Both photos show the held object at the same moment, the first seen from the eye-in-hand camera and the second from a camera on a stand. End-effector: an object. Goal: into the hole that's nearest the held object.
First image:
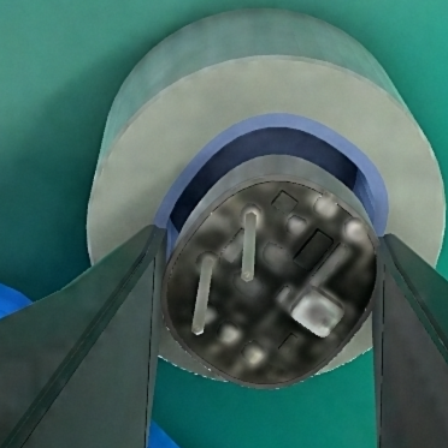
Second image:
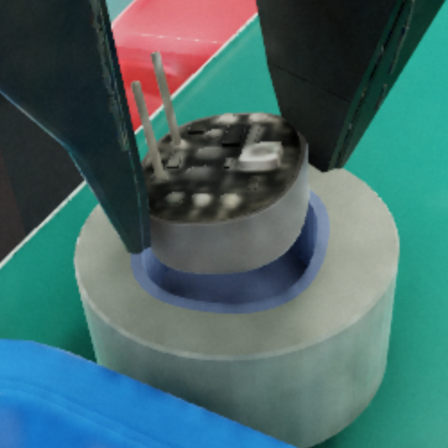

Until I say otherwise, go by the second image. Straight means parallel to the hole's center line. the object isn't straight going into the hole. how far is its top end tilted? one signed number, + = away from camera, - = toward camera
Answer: +2°

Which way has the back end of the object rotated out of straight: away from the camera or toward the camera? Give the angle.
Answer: Away from the camera, 2°

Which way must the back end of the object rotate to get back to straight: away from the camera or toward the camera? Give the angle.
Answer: Toward the camera, 2°

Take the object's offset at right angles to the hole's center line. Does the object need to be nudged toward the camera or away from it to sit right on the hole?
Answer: Away from it

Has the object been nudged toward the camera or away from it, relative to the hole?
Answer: Toward it

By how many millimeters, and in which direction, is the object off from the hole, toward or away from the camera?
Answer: 0.6 mm toward the camera

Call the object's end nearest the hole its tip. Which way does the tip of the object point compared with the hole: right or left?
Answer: Right

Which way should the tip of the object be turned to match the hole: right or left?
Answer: Left
